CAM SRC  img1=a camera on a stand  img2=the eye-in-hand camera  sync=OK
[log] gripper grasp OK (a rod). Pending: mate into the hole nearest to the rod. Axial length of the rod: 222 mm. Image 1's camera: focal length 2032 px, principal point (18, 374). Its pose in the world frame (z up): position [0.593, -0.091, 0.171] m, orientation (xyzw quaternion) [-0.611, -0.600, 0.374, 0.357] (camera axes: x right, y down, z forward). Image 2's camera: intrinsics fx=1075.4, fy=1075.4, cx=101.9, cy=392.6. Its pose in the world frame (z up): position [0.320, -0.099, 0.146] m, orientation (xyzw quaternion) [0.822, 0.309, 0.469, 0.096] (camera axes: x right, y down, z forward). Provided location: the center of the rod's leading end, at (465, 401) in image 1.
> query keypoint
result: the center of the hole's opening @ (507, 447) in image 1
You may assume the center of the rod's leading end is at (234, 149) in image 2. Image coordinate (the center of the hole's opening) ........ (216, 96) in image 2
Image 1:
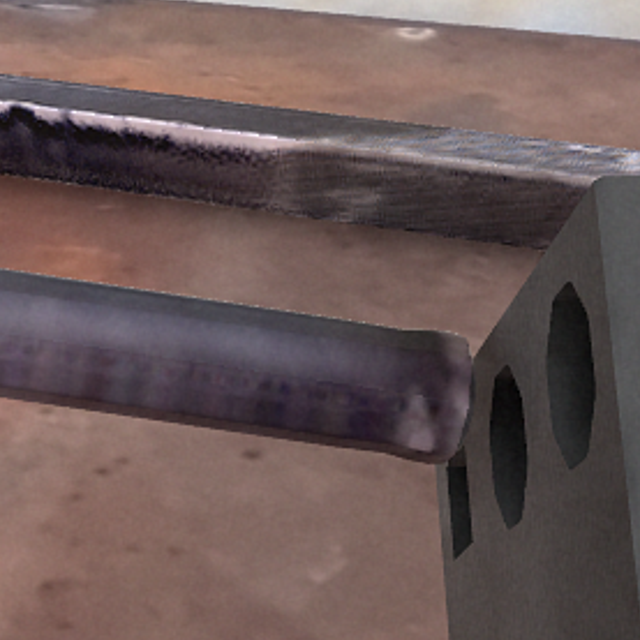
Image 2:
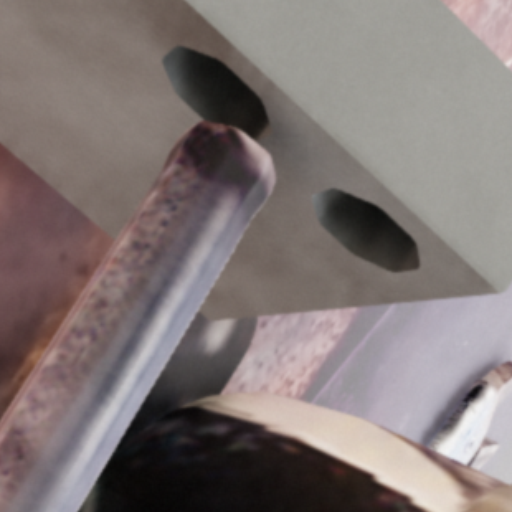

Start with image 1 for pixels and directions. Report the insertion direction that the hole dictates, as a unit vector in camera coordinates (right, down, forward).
[1.00, -0.03, -0.01]

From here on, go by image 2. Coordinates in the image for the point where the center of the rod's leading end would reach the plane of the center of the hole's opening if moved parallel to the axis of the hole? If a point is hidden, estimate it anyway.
(258, 118)

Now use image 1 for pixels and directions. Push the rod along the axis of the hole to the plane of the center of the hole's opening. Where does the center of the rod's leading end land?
(515, 400)

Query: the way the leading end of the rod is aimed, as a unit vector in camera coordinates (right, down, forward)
[0.99, 0.15, 0.00]

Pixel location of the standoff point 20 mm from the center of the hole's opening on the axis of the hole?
(305, 452)

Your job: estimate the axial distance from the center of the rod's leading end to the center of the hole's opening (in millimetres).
5

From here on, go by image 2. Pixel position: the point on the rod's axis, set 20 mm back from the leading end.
(150, 283)

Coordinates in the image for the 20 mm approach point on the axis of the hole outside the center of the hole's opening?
(117, 224)

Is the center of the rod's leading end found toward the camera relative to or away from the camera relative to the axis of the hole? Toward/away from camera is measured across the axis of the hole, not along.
toward

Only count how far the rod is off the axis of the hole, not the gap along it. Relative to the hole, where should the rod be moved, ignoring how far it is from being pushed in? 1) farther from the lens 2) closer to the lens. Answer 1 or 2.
1

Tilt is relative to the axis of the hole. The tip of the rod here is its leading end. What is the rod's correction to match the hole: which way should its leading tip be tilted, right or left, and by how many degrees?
Right, 5 degrees

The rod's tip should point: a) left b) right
b

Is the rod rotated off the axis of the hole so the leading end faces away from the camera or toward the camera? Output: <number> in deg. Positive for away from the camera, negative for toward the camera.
9

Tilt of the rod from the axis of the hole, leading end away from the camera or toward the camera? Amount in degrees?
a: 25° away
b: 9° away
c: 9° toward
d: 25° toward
b

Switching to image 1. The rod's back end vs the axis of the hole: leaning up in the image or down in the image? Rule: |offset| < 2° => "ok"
up

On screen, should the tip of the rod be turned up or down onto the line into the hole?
up

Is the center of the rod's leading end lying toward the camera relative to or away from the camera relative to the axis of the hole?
toward
